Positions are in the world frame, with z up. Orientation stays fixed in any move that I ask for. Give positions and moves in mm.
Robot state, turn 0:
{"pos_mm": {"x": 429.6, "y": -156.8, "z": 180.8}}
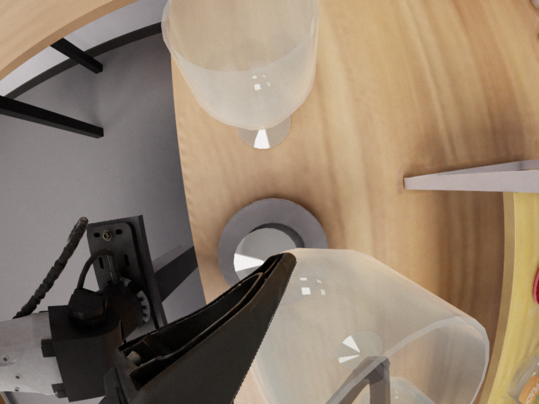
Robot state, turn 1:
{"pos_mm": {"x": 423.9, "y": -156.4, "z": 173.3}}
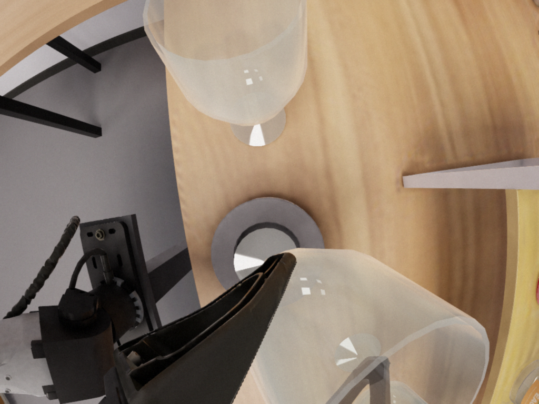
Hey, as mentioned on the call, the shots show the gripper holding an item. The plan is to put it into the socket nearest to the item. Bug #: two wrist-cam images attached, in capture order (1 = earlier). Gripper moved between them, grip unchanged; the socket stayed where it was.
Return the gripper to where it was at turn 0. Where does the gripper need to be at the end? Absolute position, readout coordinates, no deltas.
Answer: {"x": 429.6, "y": -156.8, "z": 180.8}

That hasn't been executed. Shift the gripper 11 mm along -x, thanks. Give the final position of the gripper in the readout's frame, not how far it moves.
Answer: {"x": 412.9, "y": -156.4, "z": 173.3}
